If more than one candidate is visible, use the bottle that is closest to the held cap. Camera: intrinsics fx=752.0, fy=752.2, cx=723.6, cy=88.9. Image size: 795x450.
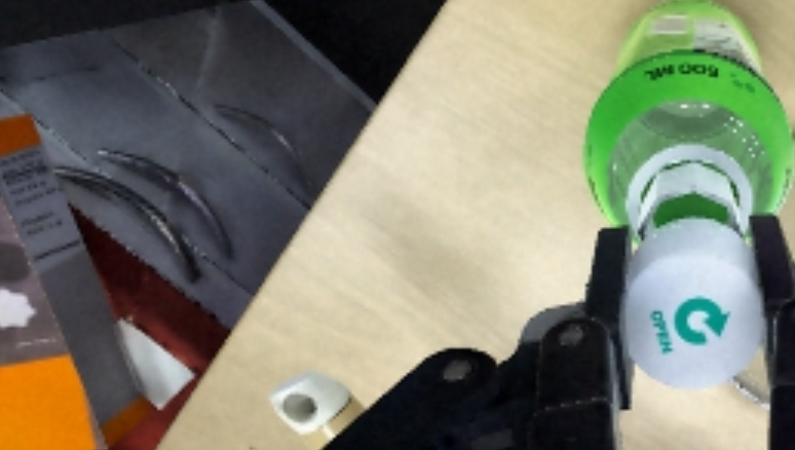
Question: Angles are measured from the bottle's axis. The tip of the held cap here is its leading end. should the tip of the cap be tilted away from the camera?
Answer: no

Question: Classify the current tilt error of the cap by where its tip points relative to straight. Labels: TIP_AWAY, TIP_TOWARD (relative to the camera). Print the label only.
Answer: TIP_AWAY

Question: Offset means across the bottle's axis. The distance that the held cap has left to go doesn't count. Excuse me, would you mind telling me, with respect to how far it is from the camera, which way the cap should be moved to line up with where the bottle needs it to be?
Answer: Nearer the camera

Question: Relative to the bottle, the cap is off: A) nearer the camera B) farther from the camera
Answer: B
